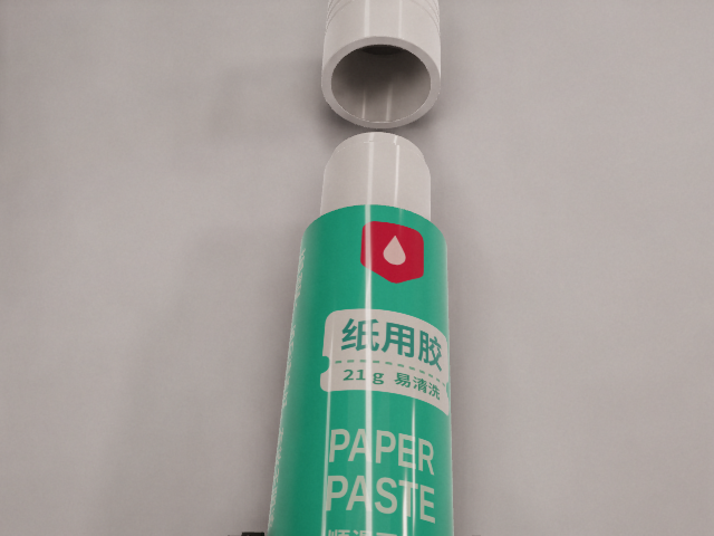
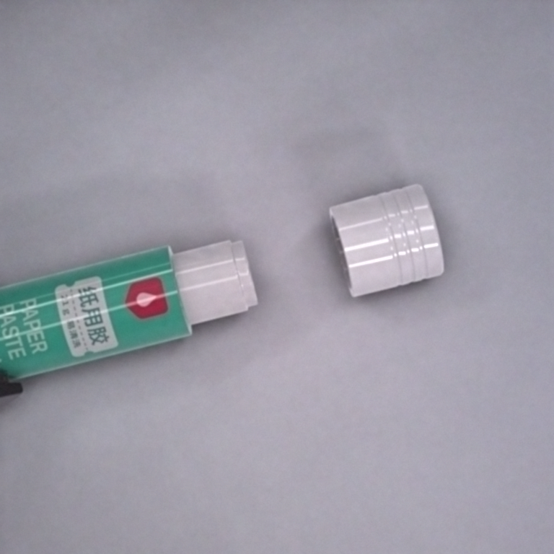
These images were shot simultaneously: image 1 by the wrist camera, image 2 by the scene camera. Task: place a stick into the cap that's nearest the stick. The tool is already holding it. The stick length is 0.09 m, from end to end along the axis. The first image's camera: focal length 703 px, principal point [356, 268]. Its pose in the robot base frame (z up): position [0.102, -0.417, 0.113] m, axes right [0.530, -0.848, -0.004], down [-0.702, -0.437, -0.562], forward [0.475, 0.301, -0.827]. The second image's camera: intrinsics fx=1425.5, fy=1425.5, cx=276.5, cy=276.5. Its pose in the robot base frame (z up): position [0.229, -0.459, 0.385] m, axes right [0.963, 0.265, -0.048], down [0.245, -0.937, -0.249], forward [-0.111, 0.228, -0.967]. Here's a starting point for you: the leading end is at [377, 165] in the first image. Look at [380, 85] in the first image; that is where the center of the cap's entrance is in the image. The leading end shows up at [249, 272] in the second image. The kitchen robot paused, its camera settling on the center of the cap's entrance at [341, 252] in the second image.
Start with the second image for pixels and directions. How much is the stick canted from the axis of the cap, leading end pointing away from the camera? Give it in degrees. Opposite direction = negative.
-1
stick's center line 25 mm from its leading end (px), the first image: [372, 278]
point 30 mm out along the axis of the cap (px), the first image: [377, 195]
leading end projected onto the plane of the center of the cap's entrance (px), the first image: [380, 73]
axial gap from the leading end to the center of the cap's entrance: 25 mm
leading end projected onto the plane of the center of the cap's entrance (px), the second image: [341, 248]
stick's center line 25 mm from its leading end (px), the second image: [159, 295]
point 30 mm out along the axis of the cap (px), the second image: [233, 280]
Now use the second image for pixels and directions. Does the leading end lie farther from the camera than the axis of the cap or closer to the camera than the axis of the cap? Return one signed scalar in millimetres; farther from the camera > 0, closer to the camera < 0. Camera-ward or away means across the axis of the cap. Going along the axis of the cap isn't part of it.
-3
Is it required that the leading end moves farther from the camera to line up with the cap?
yes
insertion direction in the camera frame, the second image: [0.97, -0.25, 0.02]
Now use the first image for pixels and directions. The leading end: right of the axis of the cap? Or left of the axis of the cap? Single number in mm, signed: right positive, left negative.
0
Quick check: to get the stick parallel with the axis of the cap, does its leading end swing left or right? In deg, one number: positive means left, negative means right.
1
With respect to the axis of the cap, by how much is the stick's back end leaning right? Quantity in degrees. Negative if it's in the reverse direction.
-1
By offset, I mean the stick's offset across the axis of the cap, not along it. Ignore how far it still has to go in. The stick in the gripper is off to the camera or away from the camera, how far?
To the camera, 3 mm.
